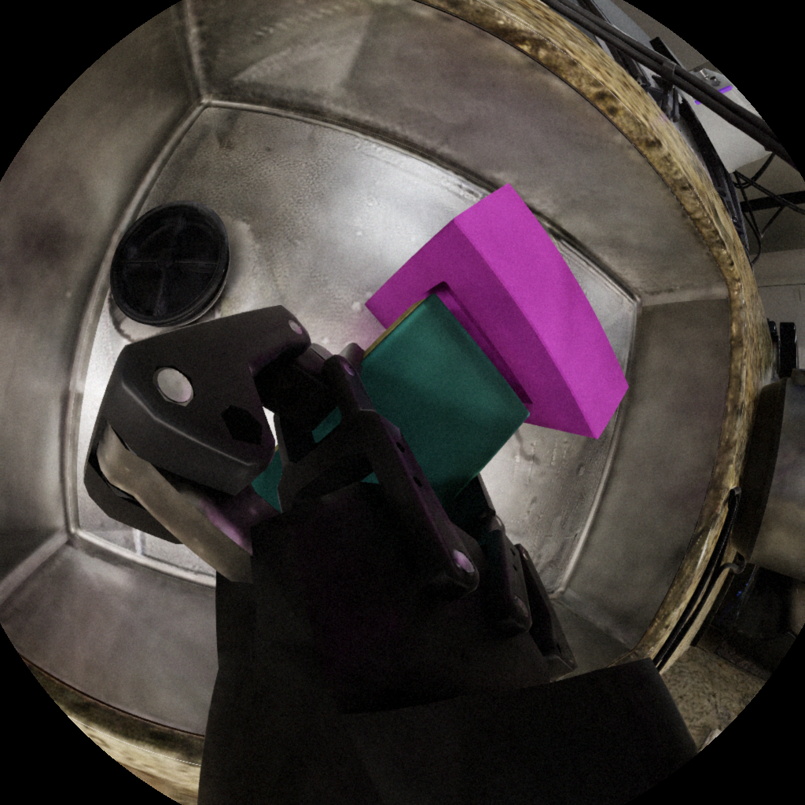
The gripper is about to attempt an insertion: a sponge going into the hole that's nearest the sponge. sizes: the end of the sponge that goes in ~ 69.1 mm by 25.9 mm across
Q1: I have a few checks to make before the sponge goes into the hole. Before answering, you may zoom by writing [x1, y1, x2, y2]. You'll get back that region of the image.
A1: [360, 200, 640, 480]
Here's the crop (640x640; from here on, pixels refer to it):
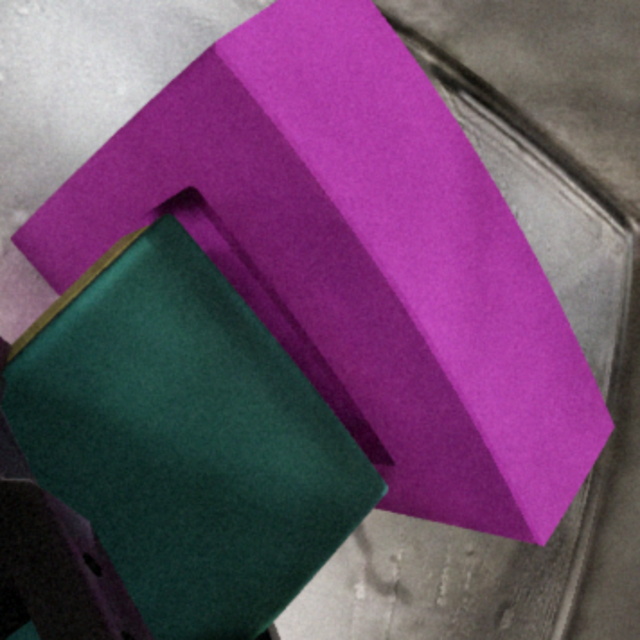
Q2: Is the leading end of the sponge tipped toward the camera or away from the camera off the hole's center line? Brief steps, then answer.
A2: If it were straight, the sponge would be seen about 65° from end-on
It's seen about 71° from end-on
Its rear end leans 71 - 65 = 6° away from the camera, so its leading end points toward the camera
Answer: toward
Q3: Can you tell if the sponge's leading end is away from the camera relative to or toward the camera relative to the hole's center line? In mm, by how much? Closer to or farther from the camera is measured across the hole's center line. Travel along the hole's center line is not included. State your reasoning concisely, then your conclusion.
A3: Leading end at (263,356), hole at (270,339)
Gap along the axis ≈ 6.3 mm
Pushed straight in, it lands at (283,335)
Its miss has a component of 11.5 px toward the camera
Scale that way ≈ 2.25 px/mm
Offset = 11.5 / 2.25 = 5.1 mm
Answer: 5.1 mm toward
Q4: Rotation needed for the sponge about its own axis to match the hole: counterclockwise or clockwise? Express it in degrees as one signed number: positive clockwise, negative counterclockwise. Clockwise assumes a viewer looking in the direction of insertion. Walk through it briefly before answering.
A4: Across its leading end, its midline runs from (145,220) to (358,475)
Matched to the hole, that would run from (144,221) to (359,475)
So it's rolled about 1° clockwise
Answer: -1
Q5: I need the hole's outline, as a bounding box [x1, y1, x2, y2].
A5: [136, 183, 399, 467]
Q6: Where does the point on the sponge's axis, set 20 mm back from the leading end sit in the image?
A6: (193,430)
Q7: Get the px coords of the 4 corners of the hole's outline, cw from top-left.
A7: (136,217), (192,183), (399,467), (324,457)
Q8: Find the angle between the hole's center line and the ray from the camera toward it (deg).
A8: 64
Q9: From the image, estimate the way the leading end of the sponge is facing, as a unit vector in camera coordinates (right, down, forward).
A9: [0.69, -0.72, 0.07]
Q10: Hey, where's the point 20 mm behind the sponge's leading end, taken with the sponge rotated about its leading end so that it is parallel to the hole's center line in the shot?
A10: (194,427)
